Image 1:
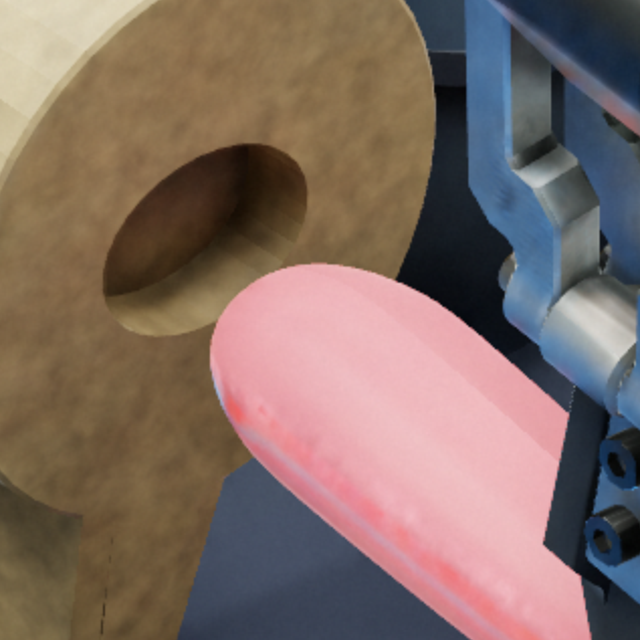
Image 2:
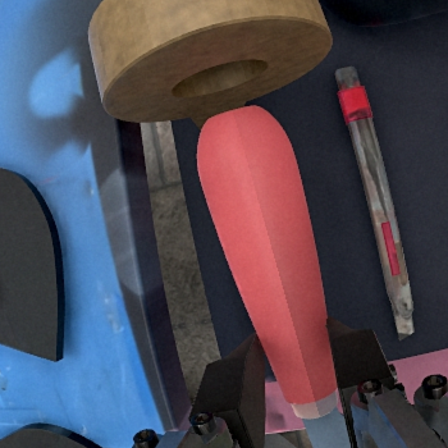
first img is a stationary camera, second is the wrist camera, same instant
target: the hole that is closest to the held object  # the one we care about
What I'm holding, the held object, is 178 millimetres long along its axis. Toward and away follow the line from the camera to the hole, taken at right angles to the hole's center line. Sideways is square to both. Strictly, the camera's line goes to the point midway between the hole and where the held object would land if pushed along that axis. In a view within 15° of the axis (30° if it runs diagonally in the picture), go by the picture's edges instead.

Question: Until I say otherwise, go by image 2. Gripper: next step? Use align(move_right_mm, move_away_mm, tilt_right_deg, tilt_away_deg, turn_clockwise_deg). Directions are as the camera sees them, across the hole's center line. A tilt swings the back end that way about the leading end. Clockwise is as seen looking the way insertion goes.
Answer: align(-0.4, -4.7, 0, -5, 0)

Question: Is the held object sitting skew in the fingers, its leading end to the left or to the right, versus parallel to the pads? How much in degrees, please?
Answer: left, 2°
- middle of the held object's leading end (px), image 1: [264, 313]
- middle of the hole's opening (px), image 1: [206, 240]
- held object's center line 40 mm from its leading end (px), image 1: [500, 497]
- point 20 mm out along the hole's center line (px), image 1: [321, 315]
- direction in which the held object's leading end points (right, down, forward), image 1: [-0.63, -0.51, 0.58]
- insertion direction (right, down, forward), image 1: [-0.64, -0.44, 0.63]
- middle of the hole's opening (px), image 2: [219, 78]
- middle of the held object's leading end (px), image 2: [231, 112]
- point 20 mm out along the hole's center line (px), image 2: [237, 137]
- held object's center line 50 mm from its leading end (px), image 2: [275, 259]
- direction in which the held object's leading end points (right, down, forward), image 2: [-0.29, -0.94, -0.18]
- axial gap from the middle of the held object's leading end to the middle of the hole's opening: 10.5 mm
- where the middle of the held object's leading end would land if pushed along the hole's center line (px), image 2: [222, 83]
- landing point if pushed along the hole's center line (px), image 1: [205, 274]
